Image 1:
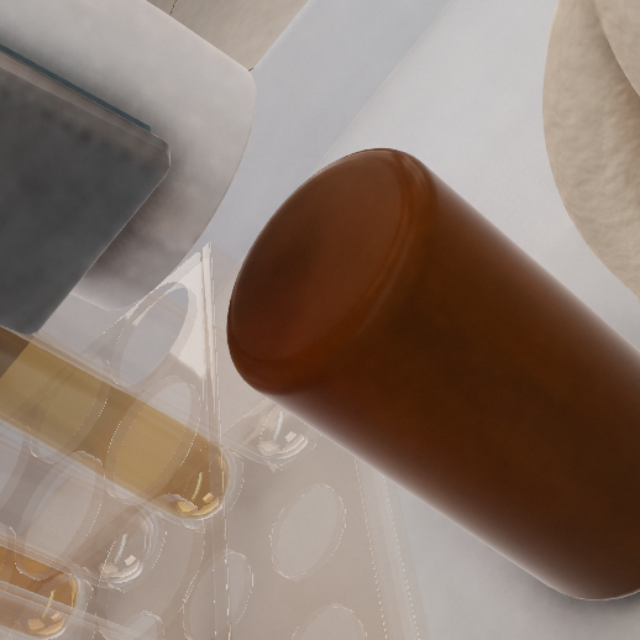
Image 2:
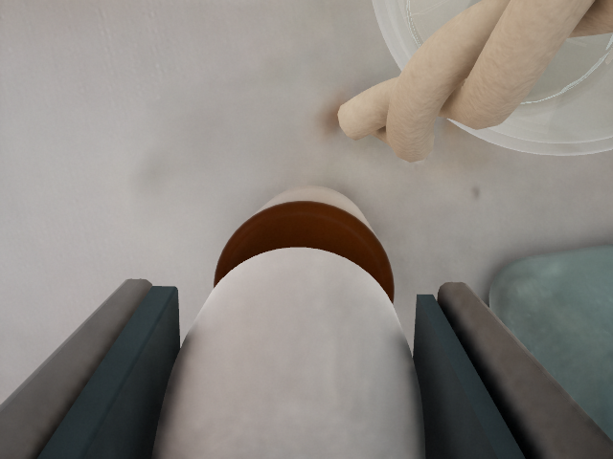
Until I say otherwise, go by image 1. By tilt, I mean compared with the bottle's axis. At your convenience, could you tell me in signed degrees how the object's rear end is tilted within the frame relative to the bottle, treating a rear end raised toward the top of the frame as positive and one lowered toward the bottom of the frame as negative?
-5°

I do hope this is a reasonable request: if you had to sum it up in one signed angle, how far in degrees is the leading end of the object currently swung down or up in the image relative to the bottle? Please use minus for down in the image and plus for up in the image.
+5°

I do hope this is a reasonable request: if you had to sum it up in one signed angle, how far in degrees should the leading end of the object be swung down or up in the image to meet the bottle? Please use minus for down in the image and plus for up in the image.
-5°

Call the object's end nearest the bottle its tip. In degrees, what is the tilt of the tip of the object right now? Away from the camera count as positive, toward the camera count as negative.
-3°

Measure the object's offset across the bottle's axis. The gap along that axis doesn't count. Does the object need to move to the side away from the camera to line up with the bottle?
No

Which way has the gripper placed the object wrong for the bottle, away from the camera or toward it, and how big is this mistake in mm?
Away from the camera, 2.0 mm.

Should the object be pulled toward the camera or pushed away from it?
pulled

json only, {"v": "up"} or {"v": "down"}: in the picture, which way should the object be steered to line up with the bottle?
{"v": "up"}
